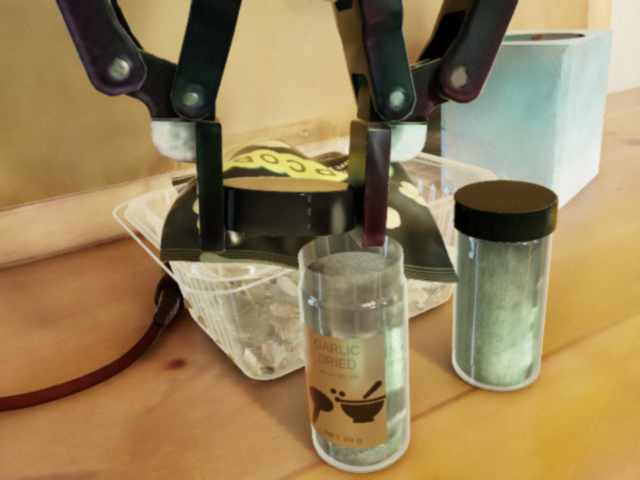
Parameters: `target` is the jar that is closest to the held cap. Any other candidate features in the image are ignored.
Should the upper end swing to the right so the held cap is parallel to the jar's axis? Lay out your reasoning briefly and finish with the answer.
Bottom at [286, 223]
10 mm back along its center line: [286, 192]
If it were straight, that would be at [283, 194]
The difference has a component of 3.7 px to the right
At about 3.16 px/mm, that's 3.7 / 3.16 = 1.2 mm
Its upper end leans asin(1.2 / 10) = 7° that way, so its bottom points to the left
Answer: no
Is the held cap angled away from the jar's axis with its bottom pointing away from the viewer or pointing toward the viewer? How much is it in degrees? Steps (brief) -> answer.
If it were straight, the held cap would be seen about 68° from end-on
It's seen about 80° from end-on
Its upper end leans 80 - 68 = 12° away from the viewer, so its bottom points toward the viewer
Answer: 12° toward
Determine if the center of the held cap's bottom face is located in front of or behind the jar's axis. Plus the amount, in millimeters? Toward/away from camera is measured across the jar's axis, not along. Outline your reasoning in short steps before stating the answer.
Bottom at [286, 223], jar at [351, 272]
Gap along the axis ≈ 31.2 mm
Pushed straight on, it lands at [294, 307]
Its miss has a component of 30.8 px toward the viewer
Scale that way ≈ 1.33 px/mm
Offset = 30.8 / 1.33 = 23.2 mm
Answer: 23.2 mm in front
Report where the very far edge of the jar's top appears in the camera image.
[347, 251]
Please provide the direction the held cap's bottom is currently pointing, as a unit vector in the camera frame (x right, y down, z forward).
[-0.04, 0.98, 0.20]
